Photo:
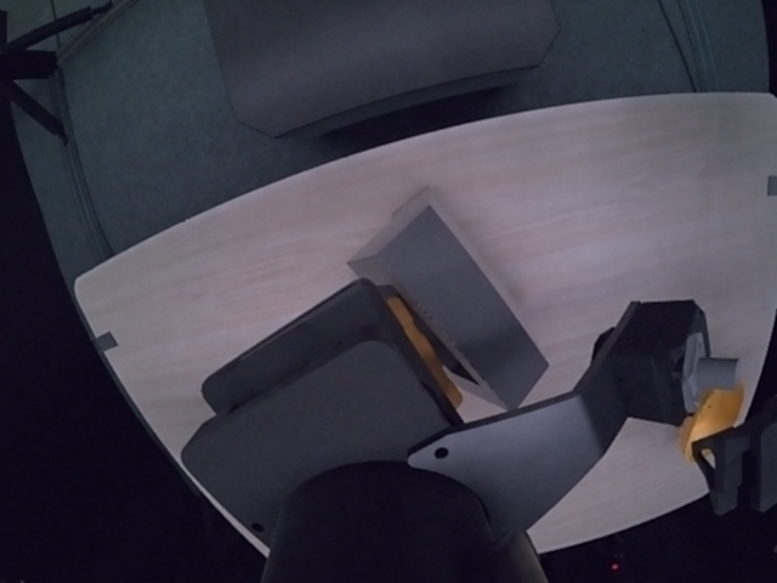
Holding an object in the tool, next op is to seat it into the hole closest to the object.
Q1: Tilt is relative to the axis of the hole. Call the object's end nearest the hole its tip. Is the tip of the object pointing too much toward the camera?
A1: No
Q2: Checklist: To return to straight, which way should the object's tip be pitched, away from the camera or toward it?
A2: The tip should be pitched 16.2° toward the camera.
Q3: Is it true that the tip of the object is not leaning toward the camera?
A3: Yes
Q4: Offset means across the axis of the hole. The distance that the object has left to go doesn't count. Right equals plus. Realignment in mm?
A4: -2.7 mm
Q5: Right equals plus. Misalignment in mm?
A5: 2.7 mm
